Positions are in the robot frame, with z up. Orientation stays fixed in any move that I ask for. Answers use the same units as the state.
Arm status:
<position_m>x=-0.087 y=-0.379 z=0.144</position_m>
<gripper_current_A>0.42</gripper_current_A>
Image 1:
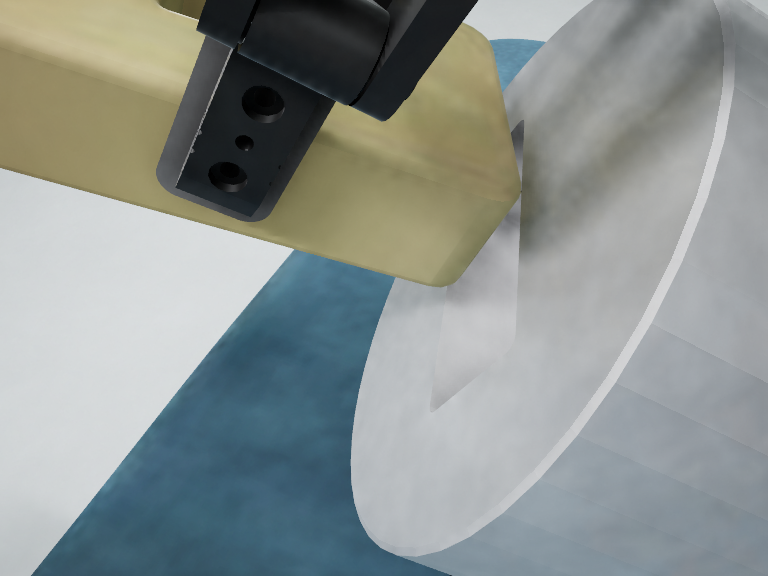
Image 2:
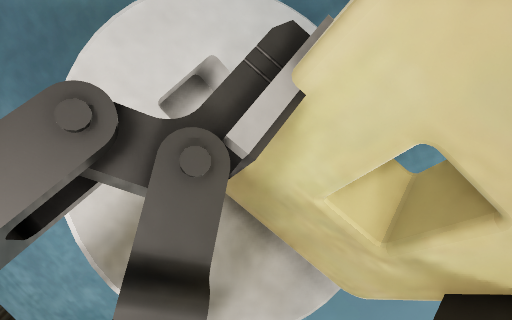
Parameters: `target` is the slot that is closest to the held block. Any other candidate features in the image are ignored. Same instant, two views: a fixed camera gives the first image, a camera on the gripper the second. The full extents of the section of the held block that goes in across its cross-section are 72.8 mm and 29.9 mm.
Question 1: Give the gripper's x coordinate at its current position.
-0.087
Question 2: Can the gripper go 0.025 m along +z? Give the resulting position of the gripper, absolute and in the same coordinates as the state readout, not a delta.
x=-0.087 y=-0.379 z=0.169
